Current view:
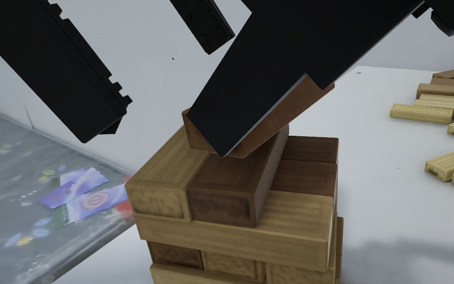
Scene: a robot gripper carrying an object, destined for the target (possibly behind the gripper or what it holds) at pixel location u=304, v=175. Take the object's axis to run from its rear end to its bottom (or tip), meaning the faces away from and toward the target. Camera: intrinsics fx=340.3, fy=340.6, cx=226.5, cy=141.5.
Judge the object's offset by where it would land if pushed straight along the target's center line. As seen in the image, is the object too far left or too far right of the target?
Too far left

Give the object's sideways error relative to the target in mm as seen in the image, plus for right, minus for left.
-11 mm

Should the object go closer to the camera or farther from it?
Closer

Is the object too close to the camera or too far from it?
Too far

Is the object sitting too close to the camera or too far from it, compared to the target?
Too far

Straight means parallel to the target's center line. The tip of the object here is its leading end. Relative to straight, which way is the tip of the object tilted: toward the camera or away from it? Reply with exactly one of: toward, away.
toward

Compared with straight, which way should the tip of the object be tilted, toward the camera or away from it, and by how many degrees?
Away from the camera, 2.8°

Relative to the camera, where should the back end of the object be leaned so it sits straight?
Toward the camera

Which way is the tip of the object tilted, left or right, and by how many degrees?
Right, 4.2 degrees

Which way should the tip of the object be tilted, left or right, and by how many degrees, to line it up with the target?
Left, 4.2 degrees

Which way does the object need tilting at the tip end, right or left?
Left

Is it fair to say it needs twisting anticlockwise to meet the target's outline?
Yes

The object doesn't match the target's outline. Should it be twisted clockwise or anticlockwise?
anticlockwise
